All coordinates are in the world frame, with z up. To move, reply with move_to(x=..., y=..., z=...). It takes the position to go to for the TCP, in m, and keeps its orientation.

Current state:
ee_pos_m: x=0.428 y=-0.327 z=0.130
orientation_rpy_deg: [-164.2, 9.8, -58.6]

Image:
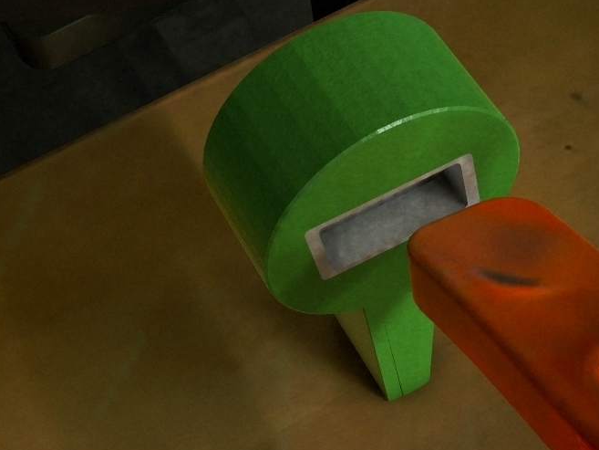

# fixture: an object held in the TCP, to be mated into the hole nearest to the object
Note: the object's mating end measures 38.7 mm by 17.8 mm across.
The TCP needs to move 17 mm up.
move_to(x=0.428, y=-0.327, z=0.147)
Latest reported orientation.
[-164.2, 9.8, -58.6]
